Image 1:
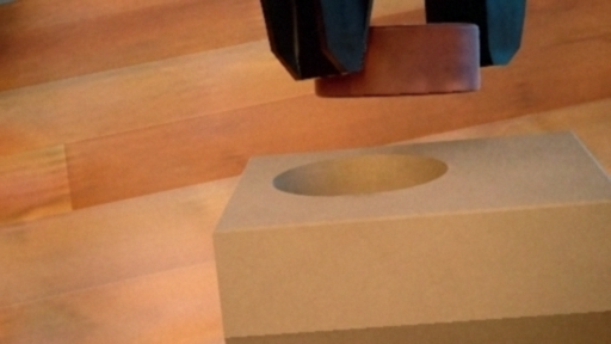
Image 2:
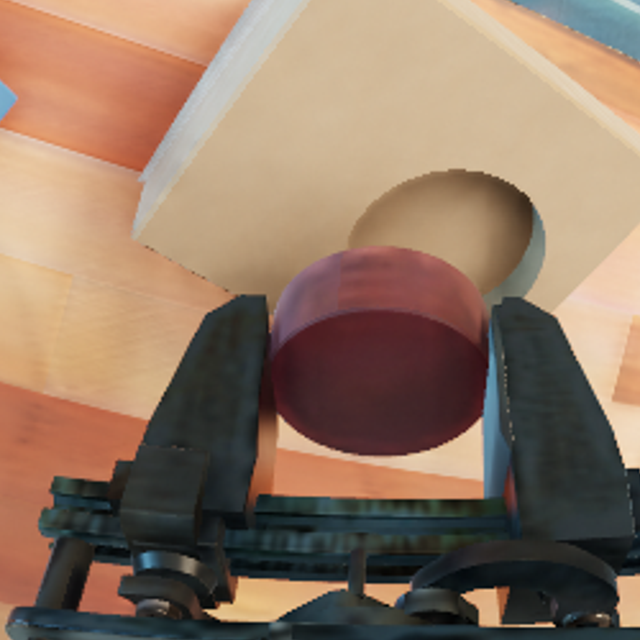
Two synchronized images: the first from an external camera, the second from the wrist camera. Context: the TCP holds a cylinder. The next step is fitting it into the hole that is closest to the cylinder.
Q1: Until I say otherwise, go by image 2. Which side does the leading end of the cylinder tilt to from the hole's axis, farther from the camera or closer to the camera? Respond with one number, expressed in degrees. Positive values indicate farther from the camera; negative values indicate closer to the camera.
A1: -2.9

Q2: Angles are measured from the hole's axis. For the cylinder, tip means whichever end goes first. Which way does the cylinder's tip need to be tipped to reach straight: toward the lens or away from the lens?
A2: Away from the lens, by 2.9°.

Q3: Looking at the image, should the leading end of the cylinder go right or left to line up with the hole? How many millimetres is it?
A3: 15.4 mm right

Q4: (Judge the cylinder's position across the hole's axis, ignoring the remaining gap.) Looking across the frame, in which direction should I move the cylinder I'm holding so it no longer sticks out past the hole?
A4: To the right.

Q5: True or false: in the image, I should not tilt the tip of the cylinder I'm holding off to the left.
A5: False

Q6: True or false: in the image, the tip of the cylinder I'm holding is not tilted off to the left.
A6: True
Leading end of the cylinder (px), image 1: [397, 94]
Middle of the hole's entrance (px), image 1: [359, 174]
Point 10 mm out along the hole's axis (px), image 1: [356, 133]
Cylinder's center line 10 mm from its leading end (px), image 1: [395, 54]
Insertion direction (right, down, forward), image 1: [0.10, 0.97, 0.22]
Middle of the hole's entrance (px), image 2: [446, 260]
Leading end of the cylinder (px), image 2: [381, 326]
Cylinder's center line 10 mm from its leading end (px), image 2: [380, 364]
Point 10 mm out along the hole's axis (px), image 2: [455, 289]
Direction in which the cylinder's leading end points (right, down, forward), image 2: [0.05, -0.53, 0.84]
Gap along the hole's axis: 16.8 mm
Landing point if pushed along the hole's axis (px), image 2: [372, 274]
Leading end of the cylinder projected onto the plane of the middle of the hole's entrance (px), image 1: [402, 160]

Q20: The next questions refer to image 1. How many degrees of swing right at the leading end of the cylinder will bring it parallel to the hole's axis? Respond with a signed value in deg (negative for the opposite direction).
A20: 3.0
